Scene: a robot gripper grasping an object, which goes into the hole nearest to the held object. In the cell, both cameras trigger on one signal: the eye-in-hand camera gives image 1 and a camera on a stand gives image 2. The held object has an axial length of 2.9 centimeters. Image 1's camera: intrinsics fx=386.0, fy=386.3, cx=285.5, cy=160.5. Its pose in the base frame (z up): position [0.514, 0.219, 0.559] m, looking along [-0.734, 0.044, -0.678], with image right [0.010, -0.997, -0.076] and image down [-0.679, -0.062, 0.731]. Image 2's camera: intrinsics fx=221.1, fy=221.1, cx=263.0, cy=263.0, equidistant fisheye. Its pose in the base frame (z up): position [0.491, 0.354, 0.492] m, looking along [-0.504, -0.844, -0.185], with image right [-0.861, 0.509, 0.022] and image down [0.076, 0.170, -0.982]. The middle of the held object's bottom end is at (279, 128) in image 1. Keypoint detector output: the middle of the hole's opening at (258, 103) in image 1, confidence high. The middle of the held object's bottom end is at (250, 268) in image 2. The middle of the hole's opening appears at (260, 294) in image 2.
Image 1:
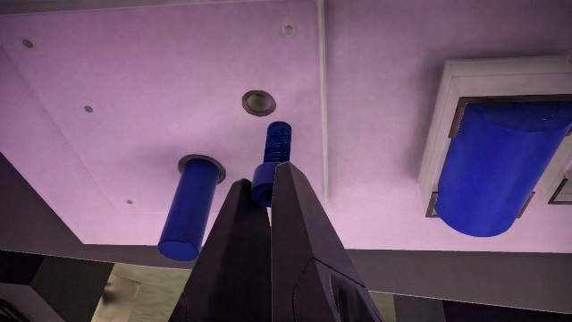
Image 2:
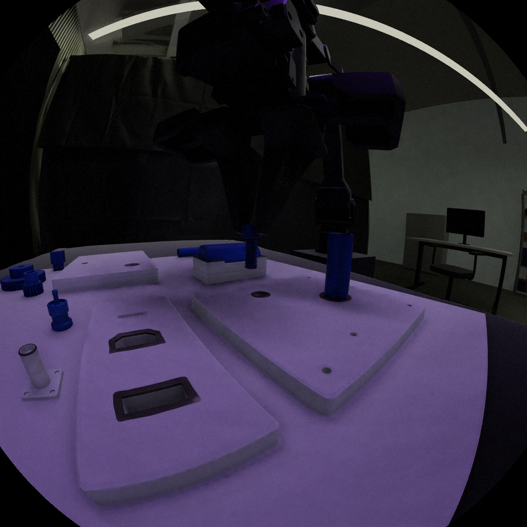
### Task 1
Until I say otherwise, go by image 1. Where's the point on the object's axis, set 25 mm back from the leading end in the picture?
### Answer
(272, 187)
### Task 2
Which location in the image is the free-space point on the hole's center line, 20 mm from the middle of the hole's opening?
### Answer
(251, 141)
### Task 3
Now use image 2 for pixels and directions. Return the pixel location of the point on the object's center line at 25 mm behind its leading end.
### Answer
(252, 230)
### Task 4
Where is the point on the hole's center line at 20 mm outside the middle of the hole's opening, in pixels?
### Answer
(261, 263)
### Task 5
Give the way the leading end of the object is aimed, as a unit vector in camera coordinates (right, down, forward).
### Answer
[-0.05, 0.98, 0.17]
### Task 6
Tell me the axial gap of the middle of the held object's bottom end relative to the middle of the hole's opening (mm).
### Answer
15.8 mm
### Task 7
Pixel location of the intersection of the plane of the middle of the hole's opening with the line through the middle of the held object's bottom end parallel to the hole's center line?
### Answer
(250, 290)
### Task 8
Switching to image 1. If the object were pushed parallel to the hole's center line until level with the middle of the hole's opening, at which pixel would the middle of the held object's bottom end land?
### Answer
(283, 100)
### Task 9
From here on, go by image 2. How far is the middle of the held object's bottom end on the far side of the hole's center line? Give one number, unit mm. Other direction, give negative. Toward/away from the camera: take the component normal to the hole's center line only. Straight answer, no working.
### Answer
7.0
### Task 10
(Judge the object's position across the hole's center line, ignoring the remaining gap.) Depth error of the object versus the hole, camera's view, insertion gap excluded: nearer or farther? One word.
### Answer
farther
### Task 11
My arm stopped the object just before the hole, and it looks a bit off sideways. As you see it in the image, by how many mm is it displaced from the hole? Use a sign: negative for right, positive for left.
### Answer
+6.6 mm
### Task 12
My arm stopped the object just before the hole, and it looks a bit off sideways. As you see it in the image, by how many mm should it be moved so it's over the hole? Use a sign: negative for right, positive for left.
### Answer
-6.6 mm
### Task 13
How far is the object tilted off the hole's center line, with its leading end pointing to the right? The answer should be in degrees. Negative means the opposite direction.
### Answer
-1.4
